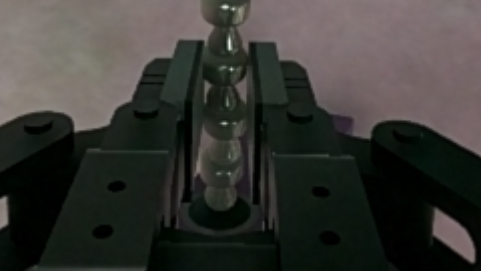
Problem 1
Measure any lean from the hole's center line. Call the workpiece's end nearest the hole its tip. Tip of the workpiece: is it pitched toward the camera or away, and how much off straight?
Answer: Away, 17°
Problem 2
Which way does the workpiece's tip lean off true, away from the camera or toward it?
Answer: Away
